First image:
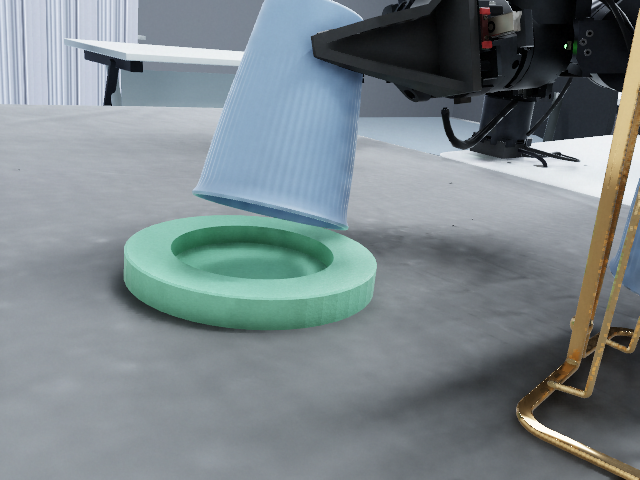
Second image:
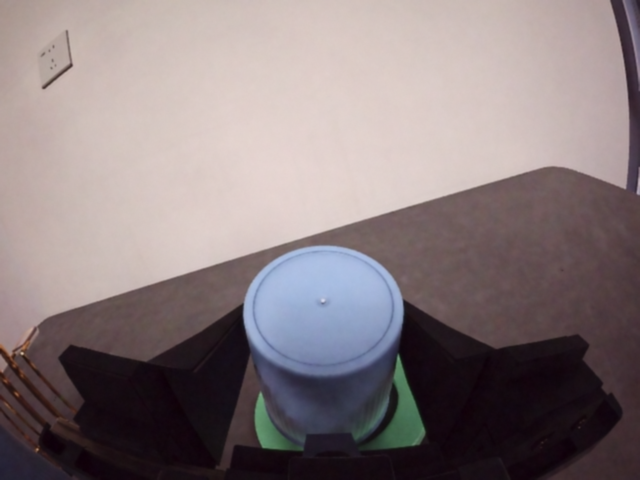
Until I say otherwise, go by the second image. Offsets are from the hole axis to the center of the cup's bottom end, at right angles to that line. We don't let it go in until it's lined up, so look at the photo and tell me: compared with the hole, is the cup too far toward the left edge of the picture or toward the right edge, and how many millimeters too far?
Toward the left edge, 5.9 mm
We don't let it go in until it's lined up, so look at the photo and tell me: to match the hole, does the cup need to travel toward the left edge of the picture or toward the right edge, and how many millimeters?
Toward the right edge, 5.9 mm
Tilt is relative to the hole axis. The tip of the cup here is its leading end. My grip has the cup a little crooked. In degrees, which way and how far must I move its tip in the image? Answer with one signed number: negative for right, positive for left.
-7°
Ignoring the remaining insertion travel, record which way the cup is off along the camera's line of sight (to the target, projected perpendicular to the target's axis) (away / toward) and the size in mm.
Toward, 4.6 mm
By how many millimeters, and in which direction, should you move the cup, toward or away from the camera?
4.6 mm away from the camera
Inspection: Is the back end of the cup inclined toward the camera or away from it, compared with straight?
The back end is inclined 19° toward the camera.
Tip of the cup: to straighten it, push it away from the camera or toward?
Toward
